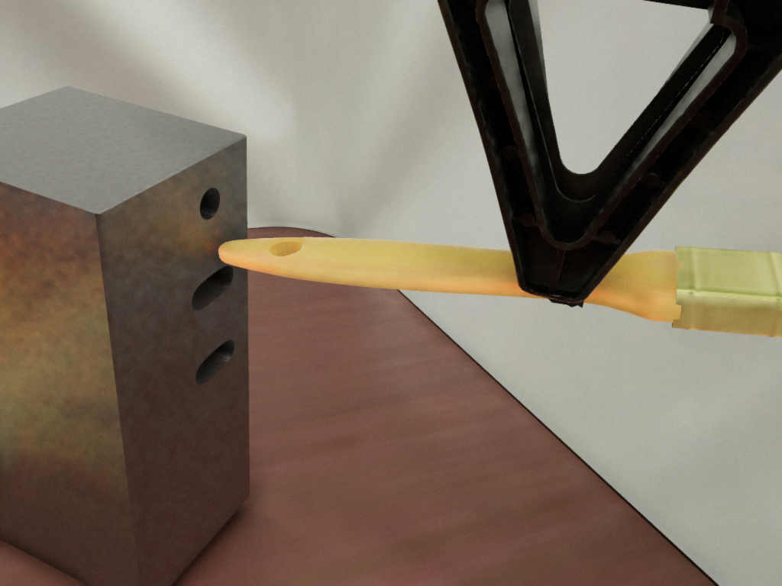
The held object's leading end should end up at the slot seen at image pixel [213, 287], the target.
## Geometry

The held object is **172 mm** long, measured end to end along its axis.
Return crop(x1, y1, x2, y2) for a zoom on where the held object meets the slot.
crop(180, 150, 460, 430)
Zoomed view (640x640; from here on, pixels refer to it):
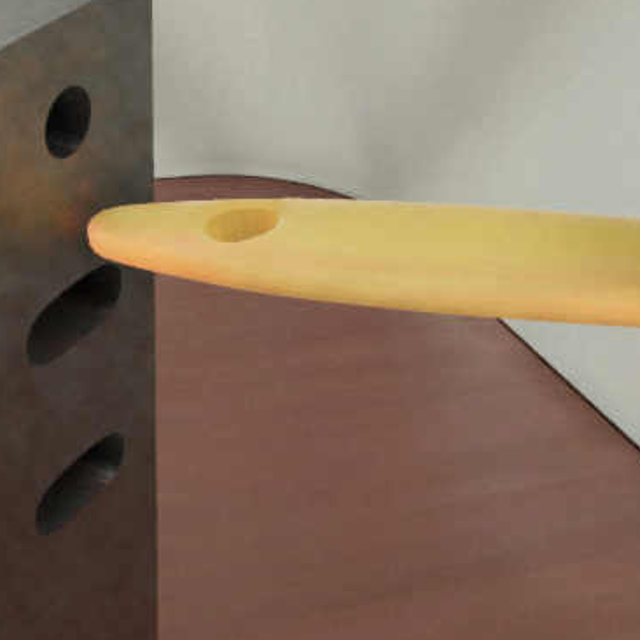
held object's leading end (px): [91, 230]
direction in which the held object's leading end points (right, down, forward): [-0.96, -0.08, 0.27]
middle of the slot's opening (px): [75, 313]
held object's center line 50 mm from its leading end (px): [553, 265]
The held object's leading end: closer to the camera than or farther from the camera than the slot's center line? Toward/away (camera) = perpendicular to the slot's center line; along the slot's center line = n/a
closer
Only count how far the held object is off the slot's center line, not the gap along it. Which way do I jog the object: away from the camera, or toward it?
away
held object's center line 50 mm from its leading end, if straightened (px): [523, 374]
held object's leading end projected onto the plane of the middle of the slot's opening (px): [77, 225]
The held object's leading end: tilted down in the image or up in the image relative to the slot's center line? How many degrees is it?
down, 12.9°
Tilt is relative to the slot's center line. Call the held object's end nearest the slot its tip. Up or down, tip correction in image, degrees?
Up 12.9°
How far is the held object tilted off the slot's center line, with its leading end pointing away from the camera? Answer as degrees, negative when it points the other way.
-2.0
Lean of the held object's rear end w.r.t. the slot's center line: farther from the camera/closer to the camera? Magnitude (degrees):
farther, 2.0°
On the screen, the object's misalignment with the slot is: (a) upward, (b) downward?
(a) upward
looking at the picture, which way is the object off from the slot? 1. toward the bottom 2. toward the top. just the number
2
